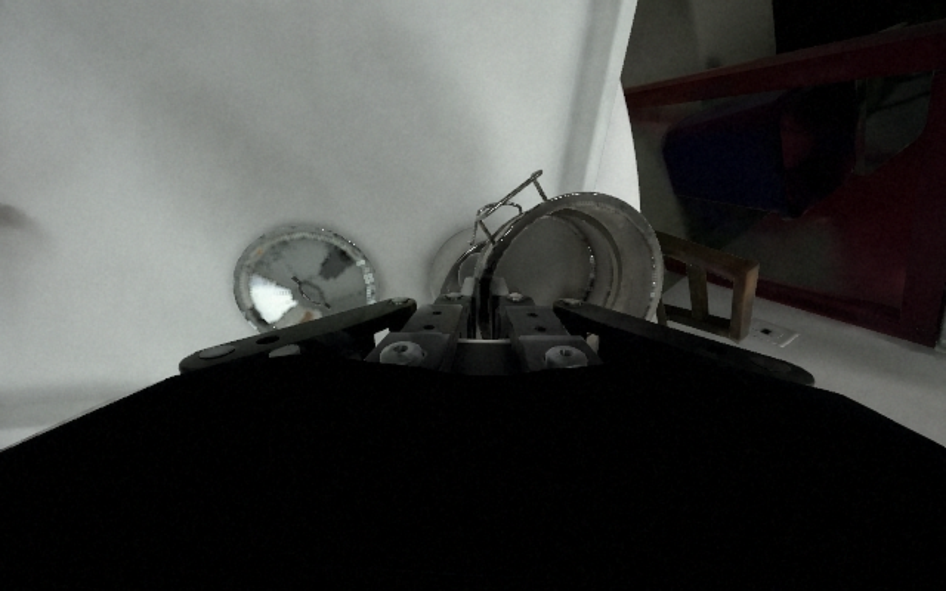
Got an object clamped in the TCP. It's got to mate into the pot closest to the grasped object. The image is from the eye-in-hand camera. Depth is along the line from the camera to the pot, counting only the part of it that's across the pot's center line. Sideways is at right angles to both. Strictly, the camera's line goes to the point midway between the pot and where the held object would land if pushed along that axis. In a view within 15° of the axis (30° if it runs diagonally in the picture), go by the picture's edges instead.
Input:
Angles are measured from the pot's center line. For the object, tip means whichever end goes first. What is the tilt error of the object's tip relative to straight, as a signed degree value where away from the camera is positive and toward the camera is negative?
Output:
+5°
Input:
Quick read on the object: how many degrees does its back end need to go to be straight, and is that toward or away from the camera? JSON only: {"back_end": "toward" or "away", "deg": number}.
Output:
{"back_end": "away", "deg": 5}
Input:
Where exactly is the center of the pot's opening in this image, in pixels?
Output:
(508, 305)
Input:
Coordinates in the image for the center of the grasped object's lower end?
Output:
(535, 277)
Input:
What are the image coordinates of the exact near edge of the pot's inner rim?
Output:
(457, 267)
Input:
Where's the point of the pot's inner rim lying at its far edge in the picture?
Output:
(550, 336)
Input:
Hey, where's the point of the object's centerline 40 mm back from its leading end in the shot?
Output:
(567, 297)
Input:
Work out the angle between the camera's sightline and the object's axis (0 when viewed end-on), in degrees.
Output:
28 deg
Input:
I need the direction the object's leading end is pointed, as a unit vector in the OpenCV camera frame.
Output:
[-0.20, -0.30, 0.93]
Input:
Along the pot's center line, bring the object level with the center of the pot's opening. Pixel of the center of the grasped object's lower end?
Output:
(529, 273)
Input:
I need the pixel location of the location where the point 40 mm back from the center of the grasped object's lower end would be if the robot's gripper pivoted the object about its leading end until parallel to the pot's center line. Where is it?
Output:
(572, 300)
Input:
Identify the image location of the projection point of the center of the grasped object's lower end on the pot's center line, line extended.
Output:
(513, 310)
